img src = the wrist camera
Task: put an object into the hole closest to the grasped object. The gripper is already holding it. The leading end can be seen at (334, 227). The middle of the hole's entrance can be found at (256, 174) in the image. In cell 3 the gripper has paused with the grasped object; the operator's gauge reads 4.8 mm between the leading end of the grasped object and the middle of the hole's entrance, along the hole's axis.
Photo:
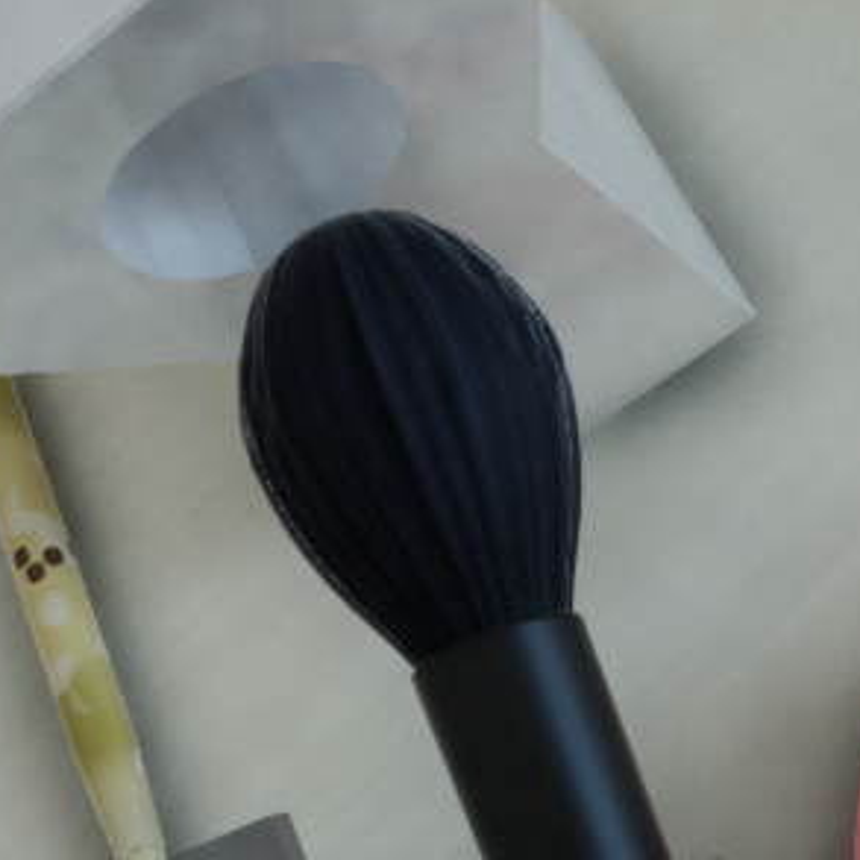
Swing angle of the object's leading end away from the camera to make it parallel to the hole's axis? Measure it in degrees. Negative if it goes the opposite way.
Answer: 11
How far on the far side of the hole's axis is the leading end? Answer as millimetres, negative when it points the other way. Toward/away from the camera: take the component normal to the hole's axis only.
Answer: 5.6
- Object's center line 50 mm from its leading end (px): (551, 791)
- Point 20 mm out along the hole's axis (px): (347, 360)
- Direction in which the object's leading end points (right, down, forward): [-0.31, -0.86, 0.40]
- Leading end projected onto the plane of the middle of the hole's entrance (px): (313, 185)
